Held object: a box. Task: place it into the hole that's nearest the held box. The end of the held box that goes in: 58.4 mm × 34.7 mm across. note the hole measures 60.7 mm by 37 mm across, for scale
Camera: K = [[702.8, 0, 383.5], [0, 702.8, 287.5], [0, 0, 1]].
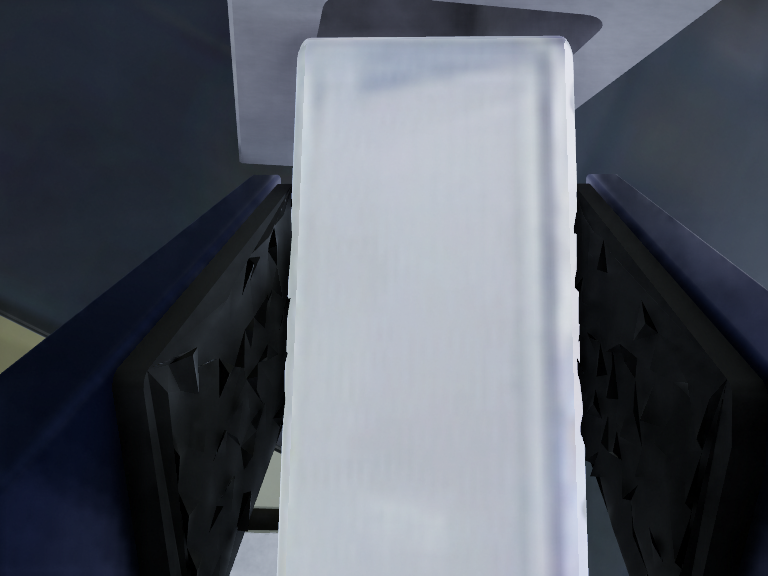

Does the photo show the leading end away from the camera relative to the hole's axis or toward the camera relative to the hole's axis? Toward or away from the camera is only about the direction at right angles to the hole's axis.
Toward
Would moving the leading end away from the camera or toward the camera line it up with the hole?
Away
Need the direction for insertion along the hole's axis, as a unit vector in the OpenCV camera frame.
[0.01, -1.00, 0.09]
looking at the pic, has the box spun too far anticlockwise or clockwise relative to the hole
anticlockwise
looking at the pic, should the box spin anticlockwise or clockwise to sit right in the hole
clockwise
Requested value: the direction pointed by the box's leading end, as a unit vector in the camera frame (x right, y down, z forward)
[0.02, -0.99, 0.15]
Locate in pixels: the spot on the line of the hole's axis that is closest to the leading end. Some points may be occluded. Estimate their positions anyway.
[418, 116]
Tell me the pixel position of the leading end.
[431, 112]
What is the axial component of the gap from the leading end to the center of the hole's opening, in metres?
0.0043
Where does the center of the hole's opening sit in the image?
[418, 91]
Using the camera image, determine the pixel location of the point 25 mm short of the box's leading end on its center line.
[430, 264]
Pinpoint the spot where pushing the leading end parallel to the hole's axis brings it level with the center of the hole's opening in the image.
[431, 86]
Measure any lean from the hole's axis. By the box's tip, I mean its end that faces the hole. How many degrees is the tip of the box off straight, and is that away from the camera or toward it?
3.7°, away from the camera
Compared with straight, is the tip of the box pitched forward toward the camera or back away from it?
The tip is pitched back away from the camera.
